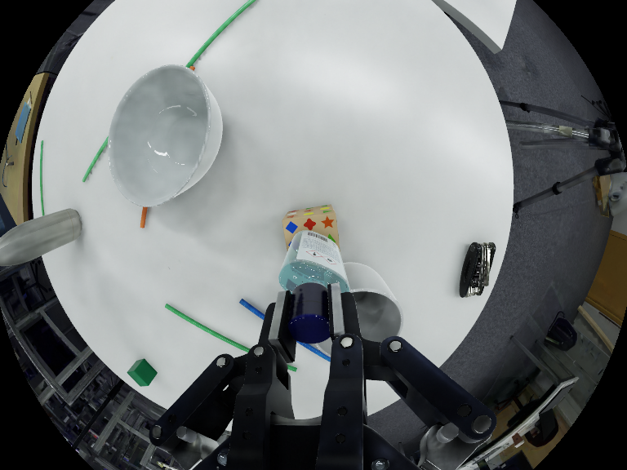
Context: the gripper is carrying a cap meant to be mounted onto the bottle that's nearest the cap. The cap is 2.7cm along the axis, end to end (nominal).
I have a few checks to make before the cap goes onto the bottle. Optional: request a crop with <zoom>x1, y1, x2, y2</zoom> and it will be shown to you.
<zoom>270, 260, 370, 360</zoom>
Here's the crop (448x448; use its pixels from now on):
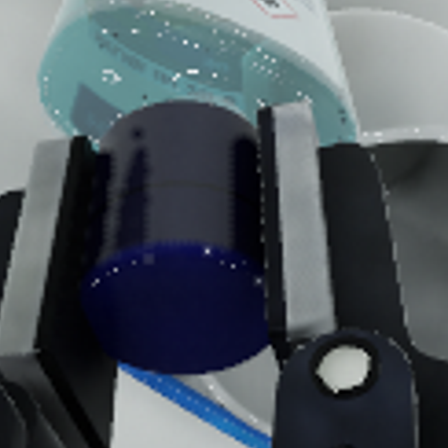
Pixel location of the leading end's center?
[183, 166]
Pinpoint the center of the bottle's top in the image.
[200, 141]
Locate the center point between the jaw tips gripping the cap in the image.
[184, 180]
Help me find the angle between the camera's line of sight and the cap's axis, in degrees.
42 deg
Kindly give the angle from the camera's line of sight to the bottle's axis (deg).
29 deg
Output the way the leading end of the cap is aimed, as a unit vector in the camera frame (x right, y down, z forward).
[0.01, -0.44, 0.90]
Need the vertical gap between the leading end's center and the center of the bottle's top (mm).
6 mm
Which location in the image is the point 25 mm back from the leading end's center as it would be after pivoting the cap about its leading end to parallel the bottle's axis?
[178, 278]
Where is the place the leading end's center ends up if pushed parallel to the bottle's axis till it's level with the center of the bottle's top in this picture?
[185, 143]
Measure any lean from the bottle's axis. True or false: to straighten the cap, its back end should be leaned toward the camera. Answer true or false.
true
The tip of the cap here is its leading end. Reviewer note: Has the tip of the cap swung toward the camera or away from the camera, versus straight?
The tip has swung 11° toward the camera.
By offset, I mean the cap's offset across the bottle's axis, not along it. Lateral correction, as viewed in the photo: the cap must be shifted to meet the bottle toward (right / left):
Right
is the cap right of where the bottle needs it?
no
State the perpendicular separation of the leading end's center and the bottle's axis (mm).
2 mm
